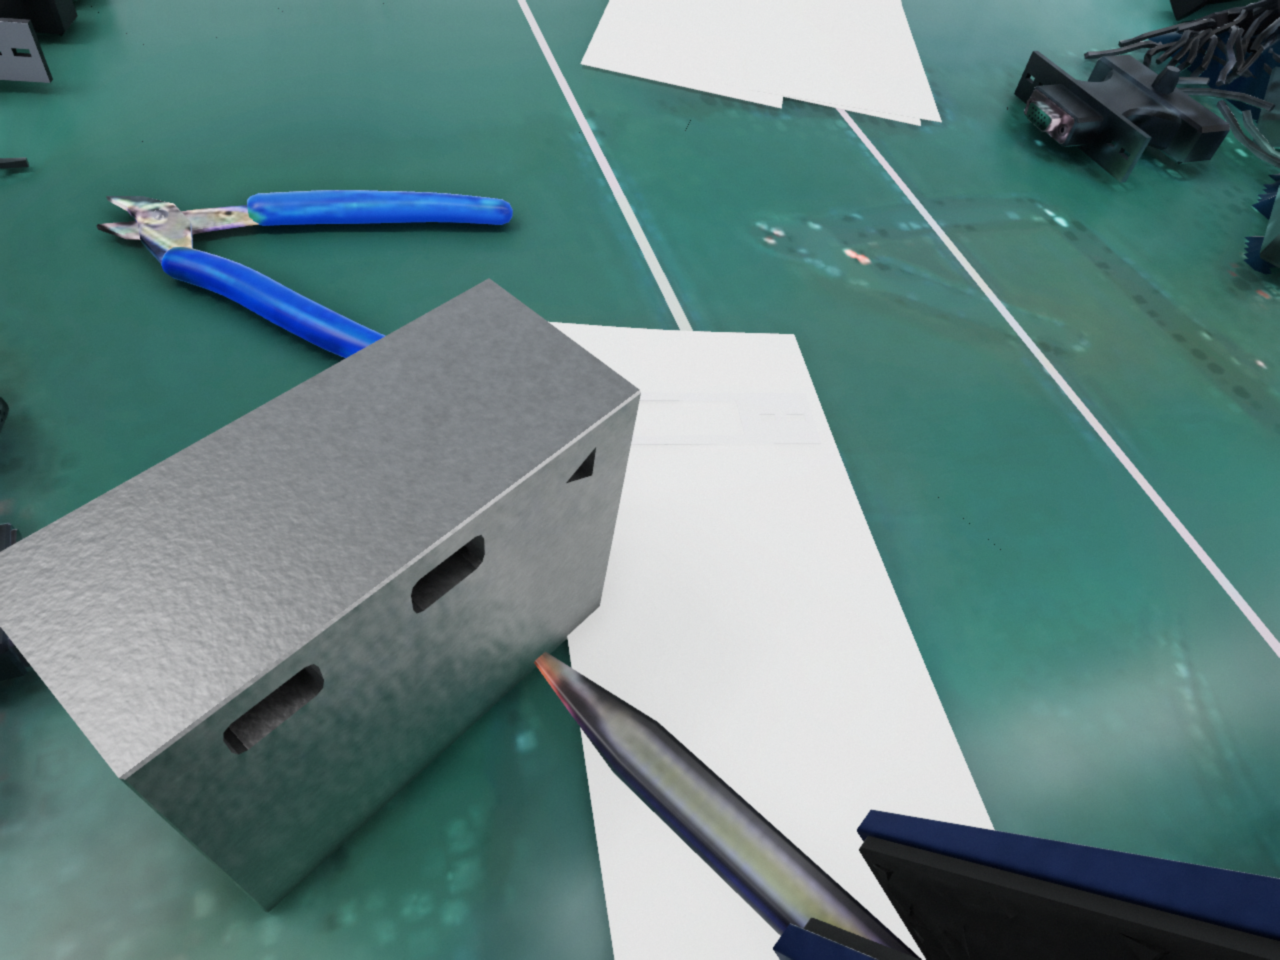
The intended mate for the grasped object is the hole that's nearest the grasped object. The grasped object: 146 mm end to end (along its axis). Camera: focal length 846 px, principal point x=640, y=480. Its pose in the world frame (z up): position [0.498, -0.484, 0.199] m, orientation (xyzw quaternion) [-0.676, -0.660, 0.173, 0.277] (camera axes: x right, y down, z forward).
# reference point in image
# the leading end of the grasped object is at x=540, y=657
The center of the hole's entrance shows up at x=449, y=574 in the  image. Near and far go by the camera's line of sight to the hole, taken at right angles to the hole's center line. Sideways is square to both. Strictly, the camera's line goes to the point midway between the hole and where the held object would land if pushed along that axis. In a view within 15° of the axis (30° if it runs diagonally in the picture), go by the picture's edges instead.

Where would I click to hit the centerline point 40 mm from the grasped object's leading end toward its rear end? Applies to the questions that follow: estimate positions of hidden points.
x=738, y=842
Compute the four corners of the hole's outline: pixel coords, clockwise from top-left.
x=409, y=587, x=484, y=530, x=484, y=562, x=414, y=618
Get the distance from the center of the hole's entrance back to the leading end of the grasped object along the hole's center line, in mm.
21.9 mm
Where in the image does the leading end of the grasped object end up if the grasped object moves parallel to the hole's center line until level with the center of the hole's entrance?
x=446, y=570
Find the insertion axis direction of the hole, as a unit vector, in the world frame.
[-0.71, -0.70, 0.00]
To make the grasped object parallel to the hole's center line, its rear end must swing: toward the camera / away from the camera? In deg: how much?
0 degrees
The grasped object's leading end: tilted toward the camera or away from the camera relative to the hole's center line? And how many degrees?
0 degrees
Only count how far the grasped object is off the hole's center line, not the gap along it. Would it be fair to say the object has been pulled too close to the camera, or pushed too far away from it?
pulled
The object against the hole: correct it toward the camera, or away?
away
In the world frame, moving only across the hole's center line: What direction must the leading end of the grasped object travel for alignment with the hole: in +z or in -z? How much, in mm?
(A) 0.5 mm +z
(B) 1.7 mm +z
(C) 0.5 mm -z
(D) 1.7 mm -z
D
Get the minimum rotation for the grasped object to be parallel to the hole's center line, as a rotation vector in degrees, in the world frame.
[0, 0, 0]
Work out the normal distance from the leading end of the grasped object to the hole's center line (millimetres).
1.8 mm
